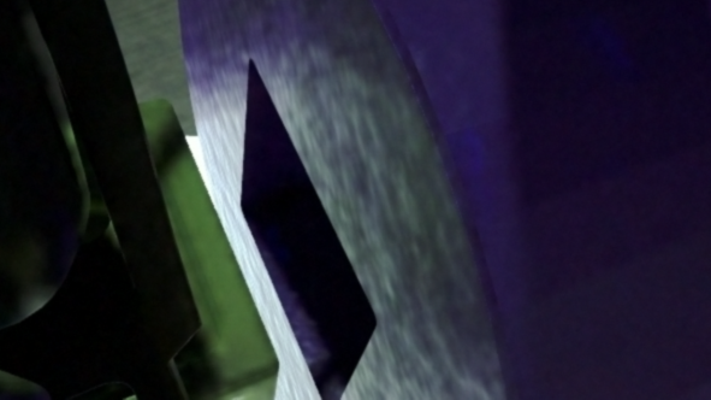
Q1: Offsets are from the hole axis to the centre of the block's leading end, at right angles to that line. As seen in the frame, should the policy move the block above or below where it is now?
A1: Above
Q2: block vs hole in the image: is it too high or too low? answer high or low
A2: low
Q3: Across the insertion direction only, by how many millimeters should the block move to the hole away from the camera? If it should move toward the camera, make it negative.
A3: -1.6 mm
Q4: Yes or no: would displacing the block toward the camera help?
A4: Yes
